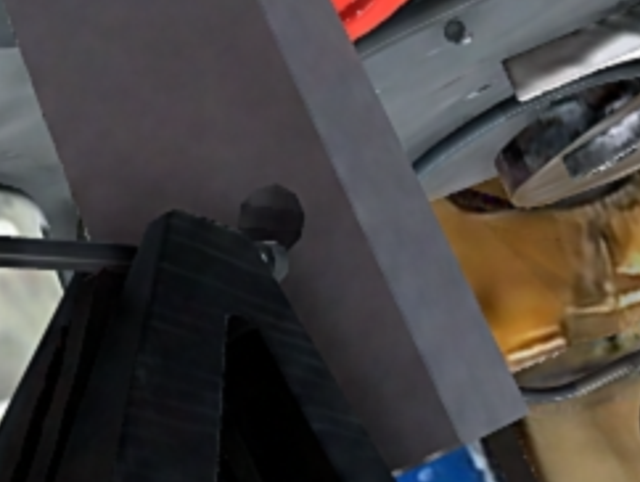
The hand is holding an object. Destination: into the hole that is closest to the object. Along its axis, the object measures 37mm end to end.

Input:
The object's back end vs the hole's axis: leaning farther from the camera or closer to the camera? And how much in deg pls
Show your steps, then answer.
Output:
If it were straight, the object would be seen about 25° from end-on
It's seen about 37° from end-on
Its back end leans 37 - 25 = 12° farther from the camera, so its leading end points closer to the camera
So: 12° farther
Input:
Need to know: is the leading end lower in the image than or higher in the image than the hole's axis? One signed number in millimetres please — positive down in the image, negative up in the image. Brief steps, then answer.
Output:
Leading end at [274, 262], hole at [270, 220]
Gap along the axis ≈ 2.4 mm
Pushed straight in, it lands at [284, 263]
Its miss has a component of 41.5 px down in the image
Scale that way ≈ 9.85 px/mm
Offset = 41.5 / 9.85 = 4.2 mm
So: 4.2
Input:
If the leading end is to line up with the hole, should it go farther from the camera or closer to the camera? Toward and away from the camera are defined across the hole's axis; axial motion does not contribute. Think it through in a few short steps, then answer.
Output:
Leading end at [274, 262], hole at [270, 220]
Gap along the axis ≈ 2.4 mm
Pushed straight in, it lands at [284, 263]
Its miss has a component of 16.5 px closer to the camera
Scale that way ≈ 9.01 px/mm
Offset = 16.5 / 9.01 = 1.8 mm
So: Farther
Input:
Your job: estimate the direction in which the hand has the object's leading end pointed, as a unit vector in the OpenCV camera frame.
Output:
[0.62, 0.22, 0.75]
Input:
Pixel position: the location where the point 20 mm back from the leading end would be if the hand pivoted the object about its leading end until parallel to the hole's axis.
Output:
[173, 259]
